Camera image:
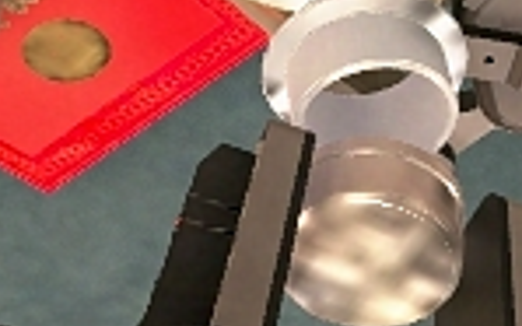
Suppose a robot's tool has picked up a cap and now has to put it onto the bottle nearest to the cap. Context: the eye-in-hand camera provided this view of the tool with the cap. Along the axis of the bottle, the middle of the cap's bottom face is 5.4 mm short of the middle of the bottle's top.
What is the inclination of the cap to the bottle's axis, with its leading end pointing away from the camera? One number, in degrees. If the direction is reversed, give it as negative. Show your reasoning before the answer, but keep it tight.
If it were straight, the cap would be seen about 52° from end-on
It's seen about 42° from end-on
Its tail end leans 52 - 42 = 10° toward the camera, so its leading end points away from the camera
Final answer: 10
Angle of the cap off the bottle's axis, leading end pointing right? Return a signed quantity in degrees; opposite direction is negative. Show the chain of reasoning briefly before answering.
Leading end at (371, 208)
10 mm back along its center line: (368, 255)
If it were straight, that would be at (380, 262)
The difference has a component of 10.9 px left
At about 6.98 px/mm, that's 10.9 / 6.98 = 1.6 mm
Its tail end leans asin(1.6 / 10) = 9° that way, so its leading end points right
Final answer: 9
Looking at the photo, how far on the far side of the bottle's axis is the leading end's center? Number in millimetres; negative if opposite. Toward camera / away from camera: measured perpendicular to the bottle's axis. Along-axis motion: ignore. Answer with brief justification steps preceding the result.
Leading end at (371, 208), bottle at (376, 123)
Gap along the axis ≈ 5.4 mm
Pushed straight on, it lands at (367, 181)
Its miss has a component of 55.4 px away from the camera
Scale that way ≈ 4.41 px/mm
Offset = 55.4 / 4.41 = 12.6 mm
Final answer: 12.6
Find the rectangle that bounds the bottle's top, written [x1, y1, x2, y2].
[291, 59, 459, 179]
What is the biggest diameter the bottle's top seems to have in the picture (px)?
170 px
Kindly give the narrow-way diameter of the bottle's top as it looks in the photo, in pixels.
117 px
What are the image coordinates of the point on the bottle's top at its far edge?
(385, 178)
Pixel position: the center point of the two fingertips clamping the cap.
(377, 236)
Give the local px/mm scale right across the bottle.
6.8
